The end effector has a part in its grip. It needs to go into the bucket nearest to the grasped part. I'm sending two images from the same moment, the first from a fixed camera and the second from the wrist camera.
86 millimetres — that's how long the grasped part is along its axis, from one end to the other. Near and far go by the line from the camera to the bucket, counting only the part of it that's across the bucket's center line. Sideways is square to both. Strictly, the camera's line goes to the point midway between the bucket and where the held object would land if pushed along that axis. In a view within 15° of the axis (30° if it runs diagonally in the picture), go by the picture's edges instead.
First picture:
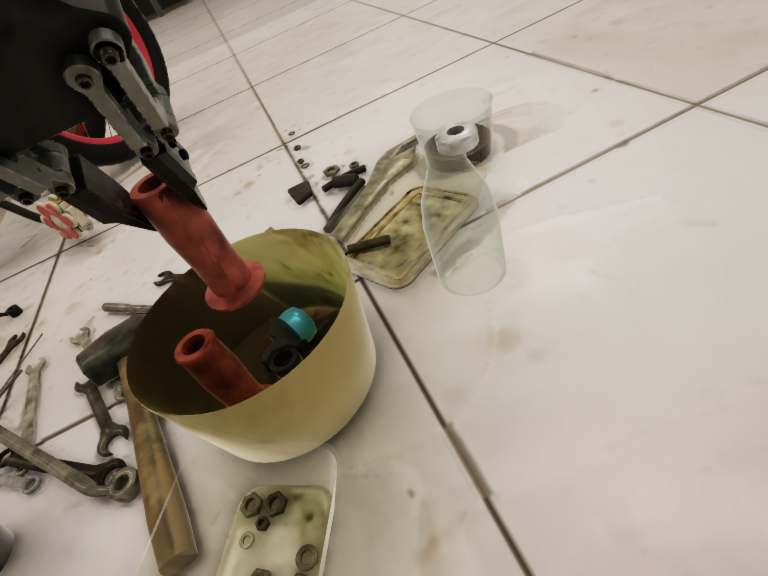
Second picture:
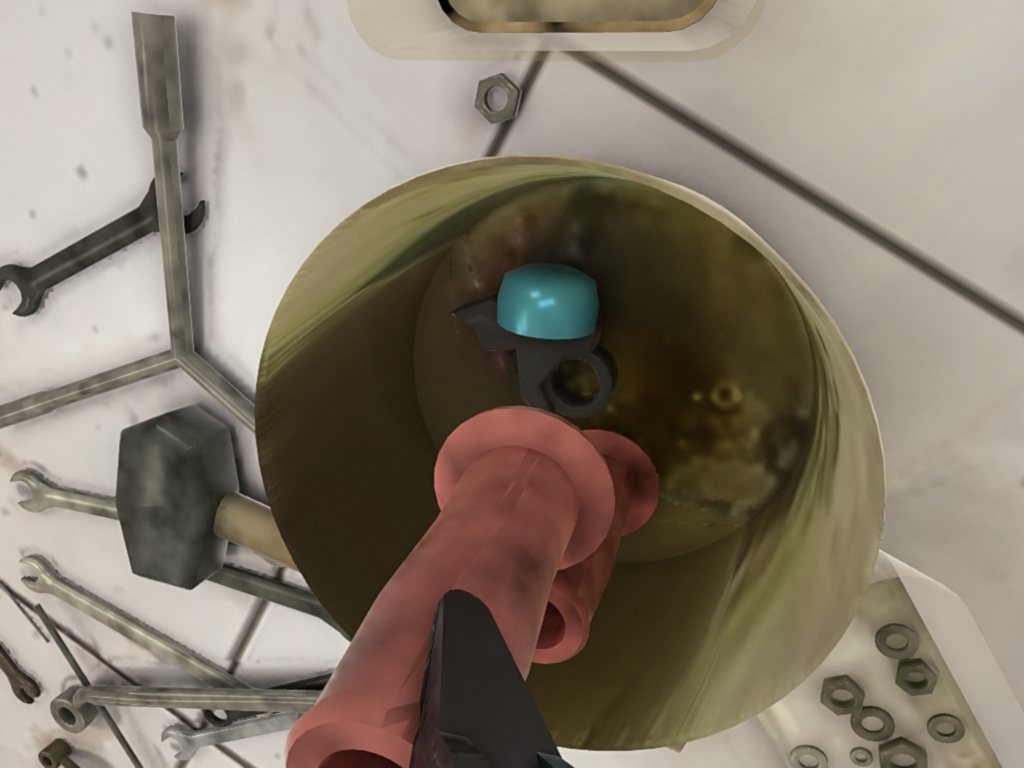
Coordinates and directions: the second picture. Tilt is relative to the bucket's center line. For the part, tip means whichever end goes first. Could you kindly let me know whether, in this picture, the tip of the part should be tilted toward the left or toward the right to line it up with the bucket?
The tip should be tilted toward the right.

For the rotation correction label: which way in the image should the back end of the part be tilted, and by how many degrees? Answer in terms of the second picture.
Left, 3.7°

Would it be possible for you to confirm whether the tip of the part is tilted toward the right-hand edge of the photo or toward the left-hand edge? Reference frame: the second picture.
It is tilted toward the left-hand edge.

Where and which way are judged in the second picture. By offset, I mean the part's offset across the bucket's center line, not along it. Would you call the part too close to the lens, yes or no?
Yes

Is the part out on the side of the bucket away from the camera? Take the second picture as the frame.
No

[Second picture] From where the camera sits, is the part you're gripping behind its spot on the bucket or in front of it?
In front
